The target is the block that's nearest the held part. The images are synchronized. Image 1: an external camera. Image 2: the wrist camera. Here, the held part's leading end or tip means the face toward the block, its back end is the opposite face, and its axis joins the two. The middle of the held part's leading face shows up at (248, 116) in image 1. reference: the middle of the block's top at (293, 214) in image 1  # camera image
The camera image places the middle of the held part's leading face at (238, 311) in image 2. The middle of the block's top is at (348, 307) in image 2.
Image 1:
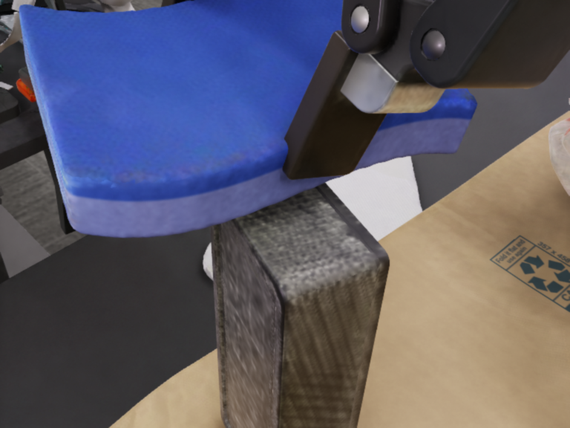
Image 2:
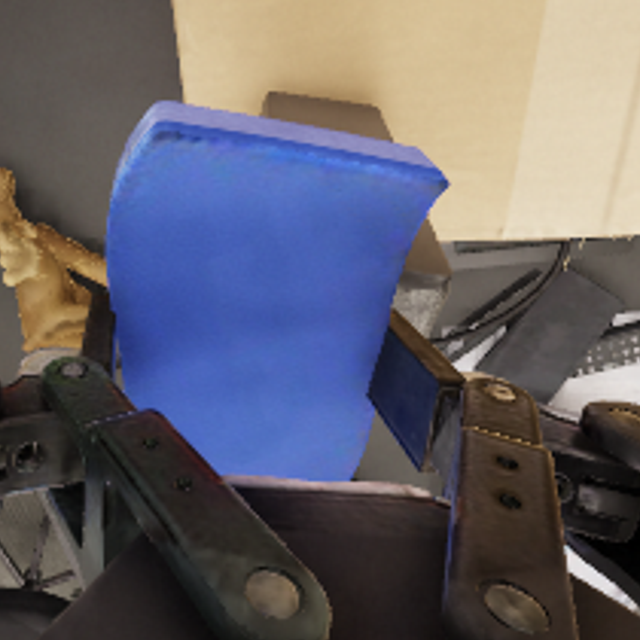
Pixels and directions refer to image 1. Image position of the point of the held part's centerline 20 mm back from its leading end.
(257, 57)

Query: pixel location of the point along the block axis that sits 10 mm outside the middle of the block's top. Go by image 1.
(295, 185)

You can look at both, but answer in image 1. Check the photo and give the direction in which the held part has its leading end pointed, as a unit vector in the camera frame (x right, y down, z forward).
[-0.17, 0.68, 0.71]

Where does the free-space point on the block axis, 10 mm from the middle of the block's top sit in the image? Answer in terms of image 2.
(353, 331)

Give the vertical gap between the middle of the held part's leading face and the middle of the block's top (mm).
12 mm

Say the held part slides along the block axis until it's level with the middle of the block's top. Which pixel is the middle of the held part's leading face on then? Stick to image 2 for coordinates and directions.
(239, 285)

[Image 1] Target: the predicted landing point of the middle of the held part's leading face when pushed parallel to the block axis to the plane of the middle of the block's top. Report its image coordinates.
(248, 150)

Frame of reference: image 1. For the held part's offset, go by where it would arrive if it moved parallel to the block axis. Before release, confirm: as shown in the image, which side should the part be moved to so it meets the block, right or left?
Right

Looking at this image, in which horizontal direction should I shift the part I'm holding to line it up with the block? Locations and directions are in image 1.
To the right.

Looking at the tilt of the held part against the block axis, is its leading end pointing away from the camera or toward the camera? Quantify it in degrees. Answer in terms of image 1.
away, 5°

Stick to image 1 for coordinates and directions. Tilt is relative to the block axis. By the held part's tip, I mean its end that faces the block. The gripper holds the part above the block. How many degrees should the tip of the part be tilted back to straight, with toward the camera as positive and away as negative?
+5°

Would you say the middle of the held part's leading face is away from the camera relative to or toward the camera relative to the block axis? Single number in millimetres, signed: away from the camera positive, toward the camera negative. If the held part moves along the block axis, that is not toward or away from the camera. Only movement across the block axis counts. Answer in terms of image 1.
+28

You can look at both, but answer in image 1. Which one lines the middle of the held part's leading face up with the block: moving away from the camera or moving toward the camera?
toward

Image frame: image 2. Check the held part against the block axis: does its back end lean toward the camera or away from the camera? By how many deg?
toward, 2°

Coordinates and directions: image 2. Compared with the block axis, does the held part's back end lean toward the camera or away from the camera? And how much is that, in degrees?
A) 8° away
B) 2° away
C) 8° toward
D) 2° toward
D

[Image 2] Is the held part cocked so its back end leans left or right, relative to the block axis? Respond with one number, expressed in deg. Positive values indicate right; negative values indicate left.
+9

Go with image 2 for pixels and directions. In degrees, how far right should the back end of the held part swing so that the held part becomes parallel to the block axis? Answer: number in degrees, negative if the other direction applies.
-9
